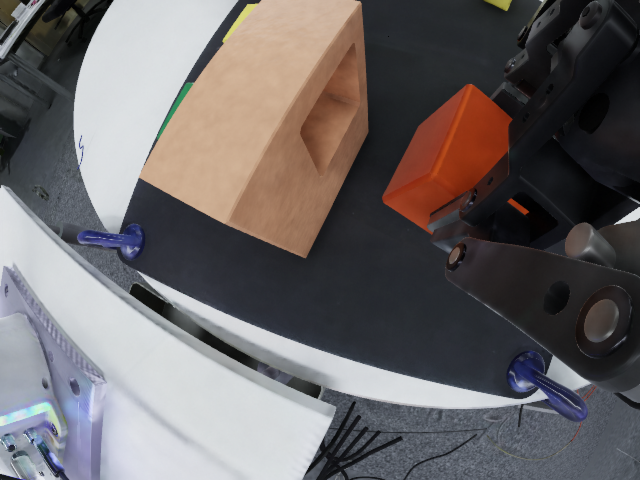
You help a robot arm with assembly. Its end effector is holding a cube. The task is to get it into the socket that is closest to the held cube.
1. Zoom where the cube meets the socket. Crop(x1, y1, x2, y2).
crop(260, 0, 530, 270)
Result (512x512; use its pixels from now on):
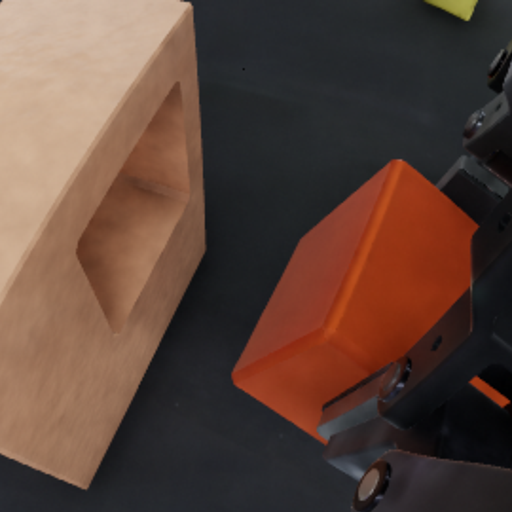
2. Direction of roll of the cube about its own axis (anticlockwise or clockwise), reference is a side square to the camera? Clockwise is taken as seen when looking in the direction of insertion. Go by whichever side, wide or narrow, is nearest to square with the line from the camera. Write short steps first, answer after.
Across its leading end, its midline runs from [265, 360] to [342, 200]
Square to the camera, that would run from [249, 357] to [366, 186]
So it's rolled about 34° clockwise
Final answer: clockwise
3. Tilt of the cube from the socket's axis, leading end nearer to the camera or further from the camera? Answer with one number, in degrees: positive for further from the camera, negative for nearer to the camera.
-15
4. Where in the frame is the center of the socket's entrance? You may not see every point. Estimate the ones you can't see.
[145, 216]
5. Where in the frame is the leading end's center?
[308, 272]
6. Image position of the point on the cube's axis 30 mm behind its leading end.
[405, 345]
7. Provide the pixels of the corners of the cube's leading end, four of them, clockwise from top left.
[299, 237], [398, 152], [323, 331], [226, 380]
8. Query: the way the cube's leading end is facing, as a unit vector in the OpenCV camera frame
[-0.86, -0.50, -0.11]
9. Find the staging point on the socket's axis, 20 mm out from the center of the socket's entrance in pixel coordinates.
[221, 244]
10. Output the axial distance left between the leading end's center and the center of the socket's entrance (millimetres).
41.3 mm
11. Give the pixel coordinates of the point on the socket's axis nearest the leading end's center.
[306, 278]
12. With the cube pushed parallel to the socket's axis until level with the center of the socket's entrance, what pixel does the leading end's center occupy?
[144, 210]
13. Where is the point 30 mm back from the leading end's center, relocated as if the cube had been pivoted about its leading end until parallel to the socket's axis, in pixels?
[427, 327]
